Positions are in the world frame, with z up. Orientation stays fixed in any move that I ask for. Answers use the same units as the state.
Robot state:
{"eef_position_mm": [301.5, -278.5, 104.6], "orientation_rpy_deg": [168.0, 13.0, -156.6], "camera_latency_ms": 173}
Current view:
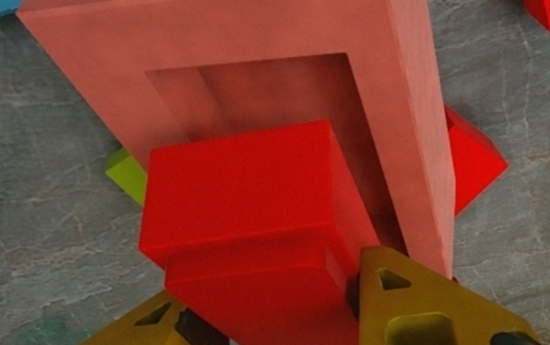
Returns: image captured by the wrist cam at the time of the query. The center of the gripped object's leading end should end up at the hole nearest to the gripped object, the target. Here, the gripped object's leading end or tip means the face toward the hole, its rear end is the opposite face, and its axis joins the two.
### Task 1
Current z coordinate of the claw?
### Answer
104.6 mm
